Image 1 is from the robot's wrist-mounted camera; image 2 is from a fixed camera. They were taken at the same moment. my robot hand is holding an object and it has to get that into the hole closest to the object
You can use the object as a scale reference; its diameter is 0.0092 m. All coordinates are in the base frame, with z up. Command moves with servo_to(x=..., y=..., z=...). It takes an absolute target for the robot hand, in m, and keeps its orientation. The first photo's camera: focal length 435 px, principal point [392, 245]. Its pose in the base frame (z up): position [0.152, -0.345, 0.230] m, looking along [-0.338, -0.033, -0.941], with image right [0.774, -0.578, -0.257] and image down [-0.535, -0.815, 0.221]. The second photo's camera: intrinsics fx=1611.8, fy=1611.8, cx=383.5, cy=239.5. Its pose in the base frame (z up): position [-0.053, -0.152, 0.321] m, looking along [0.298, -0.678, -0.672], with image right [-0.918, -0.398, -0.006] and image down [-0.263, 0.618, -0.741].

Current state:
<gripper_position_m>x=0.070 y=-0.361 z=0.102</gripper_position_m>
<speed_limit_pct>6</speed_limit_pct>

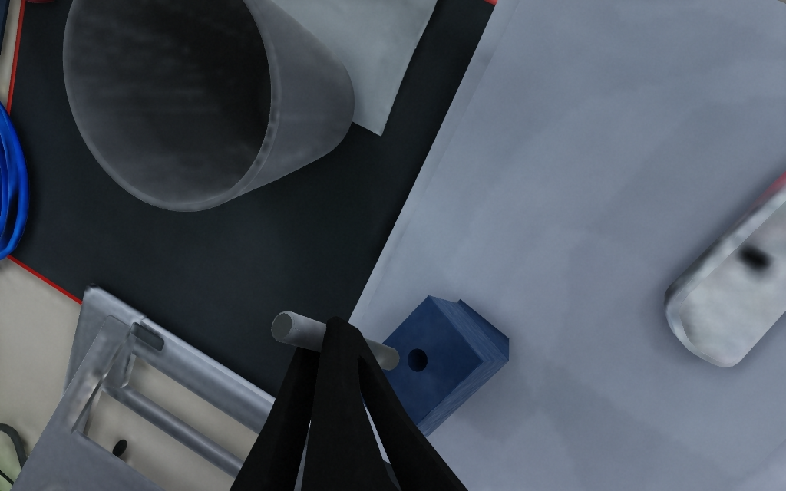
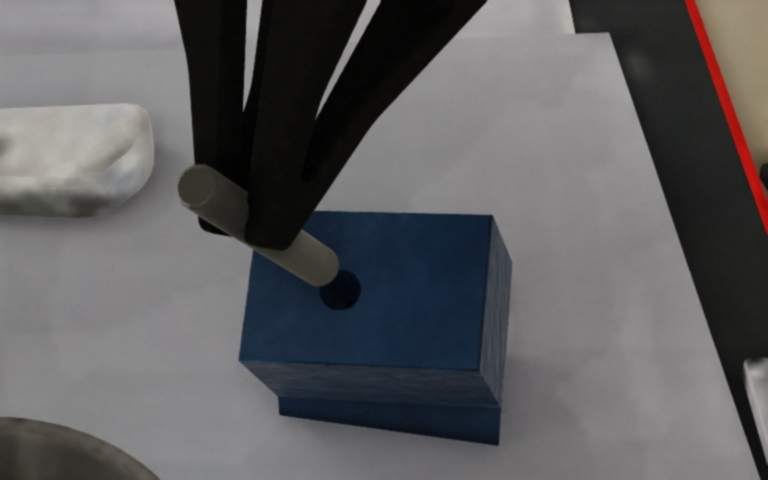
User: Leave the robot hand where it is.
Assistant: servo_to(x=0.070, y=-0.361, z=0.102)

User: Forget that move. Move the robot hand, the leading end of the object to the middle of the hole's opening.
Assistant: servo_to(x=0.071, y=-0.372, z=0.084)
